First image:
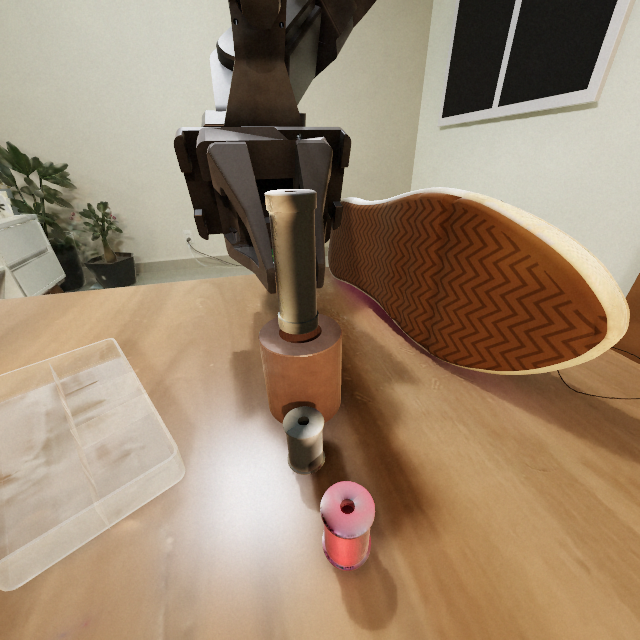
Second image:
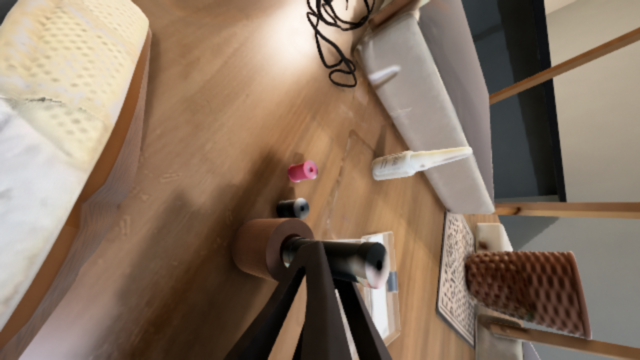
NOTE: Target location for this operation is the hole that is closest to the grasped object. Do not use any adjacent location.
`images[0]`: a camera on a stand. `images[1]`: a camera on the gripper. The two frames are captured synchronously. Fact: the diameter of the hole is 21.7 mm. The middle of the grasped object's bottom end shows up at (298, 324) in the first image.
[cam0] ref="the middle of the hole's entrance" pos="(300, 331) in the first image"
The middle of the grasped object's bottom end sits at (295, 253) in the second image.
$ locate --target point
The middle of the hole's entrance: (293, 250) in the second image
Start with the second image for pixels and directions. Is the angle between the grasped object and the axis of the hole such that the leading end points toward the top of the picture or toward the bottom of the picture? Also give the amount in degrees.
Down, 0.2°
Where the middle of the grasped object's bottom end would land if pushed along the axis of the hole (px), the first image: (299, 329)
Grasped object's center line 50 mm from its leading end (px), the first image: (292, 222)
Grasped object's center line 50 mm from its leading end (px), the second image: (357, 262)
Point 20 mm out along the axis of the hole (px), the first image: (297, 295)
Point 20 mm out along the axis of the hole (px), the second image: (313, 253)
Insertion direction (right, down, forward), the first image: [0.02, 0.87, 0.50]
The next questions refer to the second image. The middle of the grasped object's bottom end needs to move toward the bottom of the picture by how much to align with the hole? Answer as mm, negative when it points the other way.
-1.7
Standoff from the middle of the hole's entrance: 2.8 mm
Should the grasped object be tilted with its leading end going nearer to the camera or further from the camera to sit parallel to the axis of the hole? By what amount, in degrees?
Nearer, 0.3°
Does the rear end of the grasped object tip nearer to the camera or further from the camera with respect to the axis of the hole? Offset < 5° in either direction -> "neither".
neither
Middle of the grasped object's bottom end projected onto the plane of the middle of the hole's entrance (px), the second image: (292, 252)
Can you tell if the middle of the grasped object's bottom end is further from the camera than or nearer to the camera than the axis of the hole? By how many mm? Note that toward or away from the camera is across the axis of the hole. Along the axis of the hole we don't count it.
Nearer, 0.3 mm
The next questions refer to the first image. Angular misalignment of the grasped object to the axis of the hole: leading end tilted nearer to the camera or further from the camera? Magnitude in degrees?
0.0°
